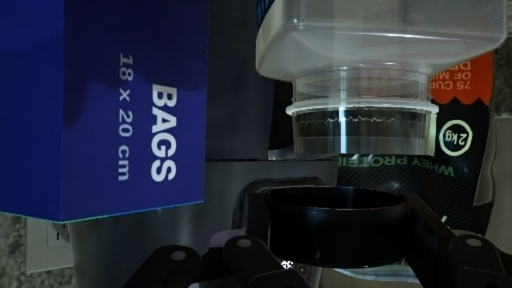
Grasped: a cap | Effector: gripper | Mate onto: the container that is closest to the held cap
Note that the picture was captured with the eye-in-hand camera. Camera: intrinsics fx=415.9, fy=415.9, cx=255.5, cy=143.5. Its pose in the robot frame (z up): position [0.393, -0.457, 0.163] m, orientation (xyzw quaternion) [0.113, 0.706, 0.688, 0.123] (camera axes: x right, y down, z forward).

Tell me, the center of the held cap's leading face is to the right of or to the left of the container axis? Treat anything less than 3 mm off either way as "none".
left
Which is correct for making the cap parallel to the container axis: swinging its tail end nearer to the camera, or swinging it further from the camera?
nearer
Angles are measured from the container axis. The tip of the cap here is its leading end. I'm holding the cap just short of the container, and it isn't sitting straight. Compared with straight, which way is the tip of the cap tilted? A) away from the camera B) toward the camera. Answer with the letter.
B
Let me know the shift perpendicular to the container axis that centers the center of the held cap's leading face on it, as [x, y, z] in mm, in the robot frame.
[-8.9, 1.7, 0.0]
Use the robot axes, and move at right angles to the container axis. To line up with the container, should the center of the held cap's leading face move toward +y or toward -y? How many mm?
Unclear from this view: probably between 10.0 mm -y and 7.0 mm +y. I'd look again from closer, or from another side.
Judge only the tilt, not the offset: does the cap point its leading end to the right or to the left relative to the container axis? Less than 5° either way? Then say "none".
none
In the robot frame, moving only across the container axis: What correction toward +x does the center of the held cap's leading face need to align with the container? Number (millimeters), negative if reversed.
-8.9
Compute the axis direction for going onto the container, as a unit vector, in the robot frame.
[0.00, 0.00, -1.00]
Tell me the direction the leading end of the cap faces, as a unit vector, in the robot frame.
[-0.01, -0.06, -1.00]
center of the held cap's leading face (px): [333, 196]
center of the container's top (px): [358, 153]
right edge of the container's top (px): [427, 155]
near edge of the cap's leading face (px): [330, 209]
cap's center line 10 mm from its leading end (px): [333, 221]
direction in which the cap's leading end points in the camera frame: [0.01, -1.00, -0.04]
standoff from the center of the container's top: 16.3 mm
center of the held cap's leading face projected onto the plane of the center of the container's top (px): [334, 153]
